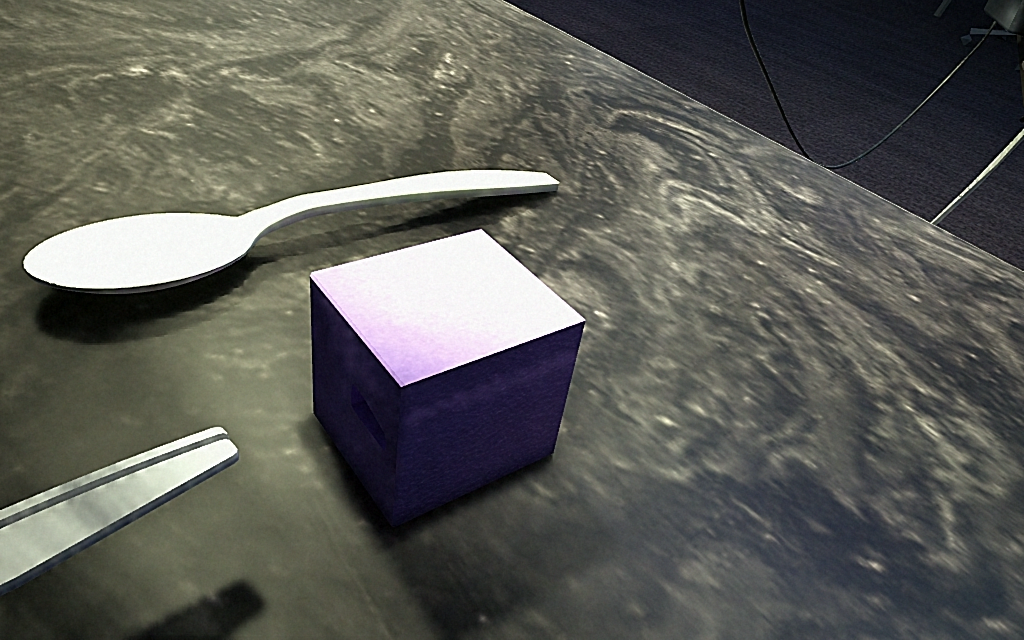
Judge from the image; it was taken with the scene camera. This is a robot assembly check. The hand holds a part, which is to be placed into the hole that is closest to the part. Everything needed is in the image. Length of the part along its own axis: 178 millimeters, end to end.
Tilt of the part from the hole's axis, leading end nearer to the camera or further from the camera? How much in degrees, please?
further, 6°

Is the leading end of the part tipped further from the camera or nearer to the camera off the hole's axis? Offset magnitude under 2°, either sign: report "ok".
further

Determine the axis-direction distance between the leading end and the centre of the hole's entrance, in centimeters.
2.36 cm

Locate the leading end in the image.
(230, 442)

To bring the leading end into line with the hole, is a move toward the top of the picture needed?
no

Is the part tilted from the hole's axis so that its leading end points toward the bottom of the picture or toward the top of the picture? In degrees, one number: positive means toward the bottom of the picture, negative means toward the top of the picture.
-6

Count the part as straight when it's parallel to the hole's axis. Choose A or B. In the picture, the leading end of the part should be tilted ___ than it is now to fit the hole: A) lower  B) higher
A

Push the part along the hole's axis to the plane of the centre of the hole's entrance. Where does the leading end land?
(357, 396)

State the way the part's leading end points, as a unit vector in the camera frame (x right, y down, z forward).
[0.71, -0.34, 0.62]

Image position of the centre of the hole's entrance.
(368, 416)

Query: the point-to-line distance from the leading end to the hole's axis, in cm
0.43 cm
